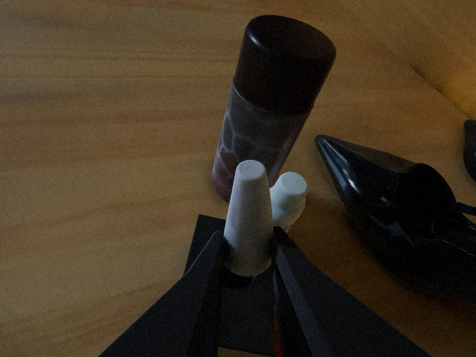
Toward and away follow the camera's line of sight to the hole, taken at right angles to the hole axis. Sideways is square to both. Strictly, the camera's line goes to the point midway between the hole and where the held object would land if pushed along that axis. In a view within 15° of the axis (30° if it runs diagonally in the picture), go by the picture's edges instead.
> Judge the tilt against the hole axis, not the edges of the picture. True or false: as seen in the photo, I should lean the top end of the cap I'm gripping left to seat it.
False
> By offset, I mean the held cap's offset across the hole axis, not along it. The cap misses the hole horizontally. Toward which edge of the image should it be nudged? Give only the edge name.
left
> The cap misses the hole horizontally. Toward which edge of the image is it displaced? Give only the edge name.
right
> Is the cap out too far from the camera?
No
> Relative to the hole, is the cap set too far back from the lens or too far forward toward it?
Too far forward toward the lens, 0.9 mm.
